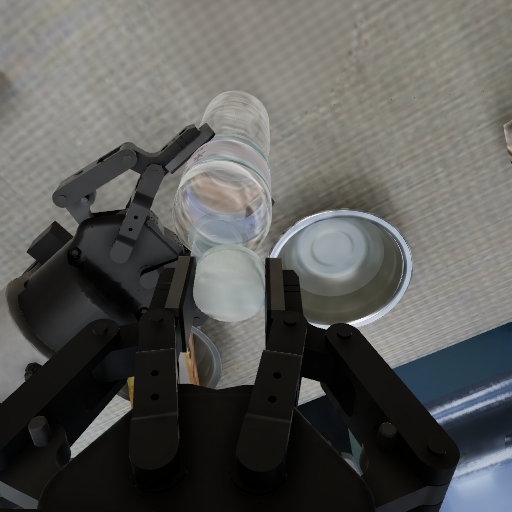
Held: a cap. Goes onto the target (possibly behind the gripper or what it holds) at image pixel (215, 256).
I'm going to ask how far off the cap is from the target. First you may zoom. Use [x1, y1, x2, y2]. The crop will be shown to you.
[170, 150, 370, 350]
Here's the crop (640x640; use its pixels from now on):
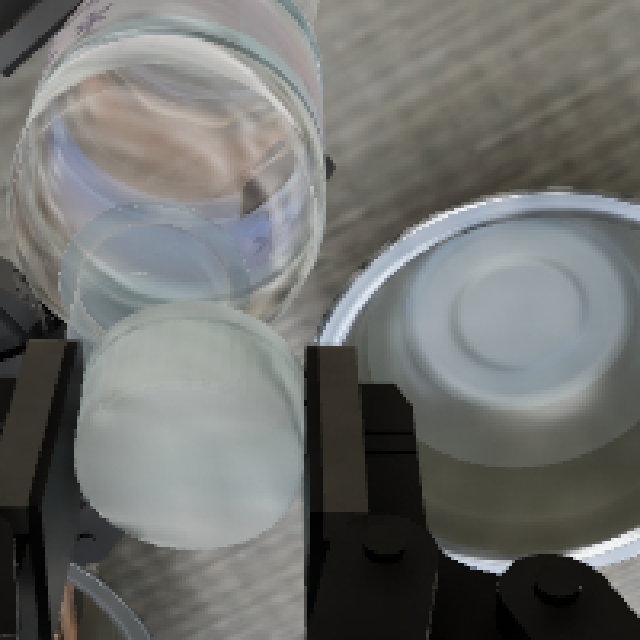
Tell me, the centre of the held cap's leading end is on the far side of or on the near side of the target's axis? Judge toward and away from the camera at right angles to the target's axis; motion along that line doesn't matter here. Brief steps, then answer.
Leading end at [195, 391], target at [146, 341]
Gap along the axis ≈ 30.6 mm
Pushed straight on, it lands at [205, 277]
Its miss has a component of 70.5 px to the near side
Scale that way ≈ 5.5 px/mm
Offset = 70.5 / 5.5 = 12.8 mm
Answer: Near side
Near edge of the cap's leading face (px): [207, 301]
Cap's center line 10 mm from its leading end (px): [189, 440]
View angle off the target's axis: 33°
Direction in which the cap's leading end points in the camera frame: [0.03, -0.61, 0.79]
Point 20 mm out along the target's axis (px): [135, 415]
